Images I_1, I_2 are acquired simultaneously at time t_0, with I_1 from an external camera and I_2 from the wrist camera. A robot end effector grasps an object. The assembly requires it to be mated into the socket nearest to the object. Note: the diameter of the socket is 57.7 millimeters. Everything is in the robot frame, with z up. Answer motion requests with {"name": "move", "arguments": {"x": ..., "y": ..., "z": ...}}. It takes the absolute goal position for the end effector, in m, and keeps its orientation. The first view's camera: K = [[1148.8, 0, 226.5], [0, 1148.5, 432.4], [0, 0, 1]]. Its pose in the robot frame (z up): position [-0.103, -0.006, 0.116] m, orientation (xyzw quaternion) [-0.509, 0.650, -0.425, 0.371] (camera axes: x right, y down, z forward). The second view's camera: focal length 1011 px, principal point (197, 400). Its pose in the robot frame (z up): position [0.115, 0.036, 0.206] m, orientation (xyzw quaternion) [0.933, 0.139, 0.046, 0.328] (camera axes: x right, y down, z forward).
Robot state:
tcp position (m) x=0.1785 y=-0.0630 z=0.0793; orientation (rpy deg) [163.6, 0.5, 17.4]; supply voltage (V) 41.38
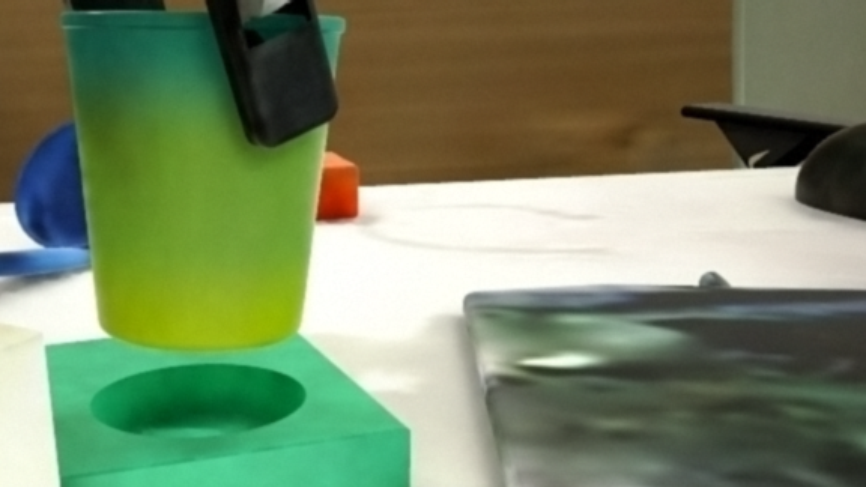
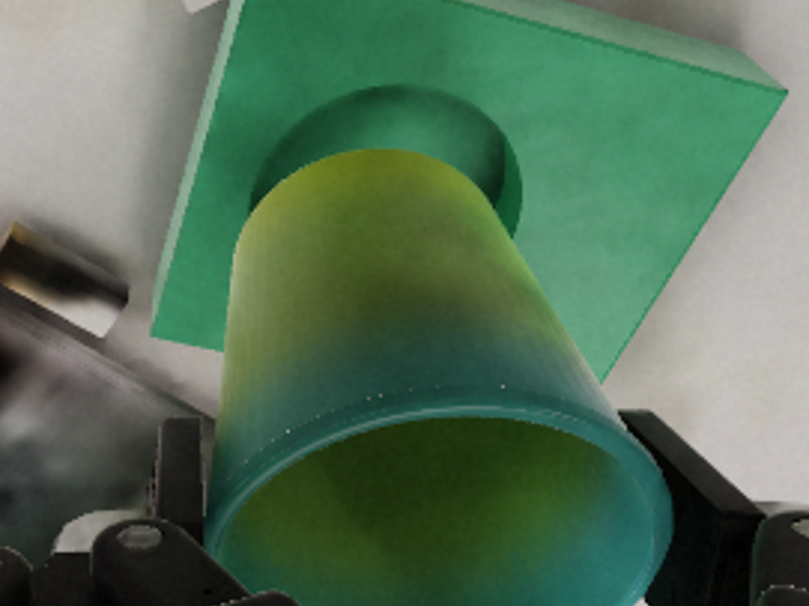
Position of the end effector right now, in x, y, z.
x=0.1785 y=-0.0630 z=0.0793

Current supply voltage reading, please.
41.38 V

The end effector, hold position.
{"name": "move", "arguments": {"x": 0.1785, "y": -0.0630, "z": 0.0793}}

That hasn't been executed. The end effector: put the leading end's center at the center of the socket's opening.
{"name": "move", "arguments": {"x": 0.1857, "y": -0.0625, "z": 0.0584}}
